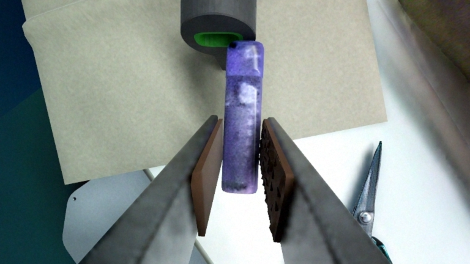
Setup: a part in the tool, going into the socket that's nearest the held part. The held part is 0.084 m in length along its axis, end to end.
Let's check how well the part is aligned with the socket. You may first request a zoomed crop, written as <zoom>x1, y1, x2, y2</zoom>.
<zoom>140, 0, 340, 200</zoom>
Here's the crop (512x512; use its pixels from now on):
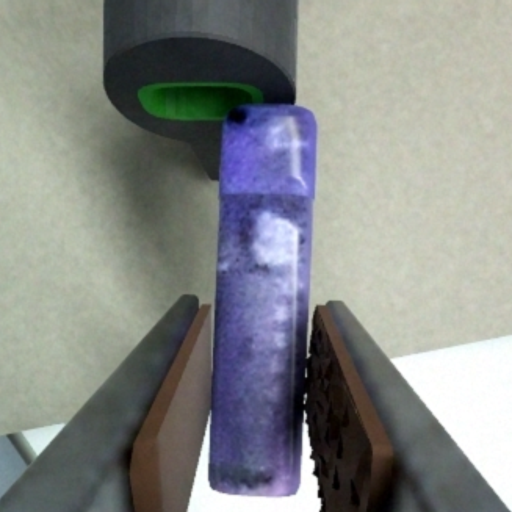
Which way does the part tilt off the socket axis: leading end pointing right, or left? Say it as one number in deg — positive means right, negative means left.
1
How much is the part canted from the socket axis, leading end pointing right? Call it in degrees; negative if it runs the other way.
1
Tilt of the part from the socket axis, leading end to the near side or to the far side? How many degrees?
0°
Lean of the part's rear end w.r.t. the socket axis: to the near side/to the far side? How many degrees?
0°
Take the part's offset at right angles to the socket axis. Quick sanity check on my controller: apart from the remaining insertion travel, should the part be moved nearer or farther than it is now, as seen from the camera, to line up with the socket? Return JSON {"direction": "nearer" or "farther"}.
{"direction": "nearer"}
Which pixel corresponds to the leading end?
(270, 114)
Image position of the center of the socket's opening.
(201, 102)
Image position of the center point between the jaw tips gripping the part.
(259, 357)
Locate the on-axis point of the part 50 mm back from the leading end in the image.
(260, 340)
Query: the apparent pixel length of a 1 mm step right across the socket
4.7
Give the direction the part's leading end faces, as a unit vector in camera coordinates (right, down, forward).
[0.04, -1.00, -0.03]
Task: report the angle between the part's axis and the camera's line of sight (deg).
62°
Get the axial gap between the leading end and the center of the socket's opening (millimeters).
1.0 mm
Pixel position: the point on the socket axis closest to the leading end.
(201, 107)
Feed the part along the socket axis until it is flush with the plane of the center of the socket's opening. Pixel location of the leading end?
(270, 109)
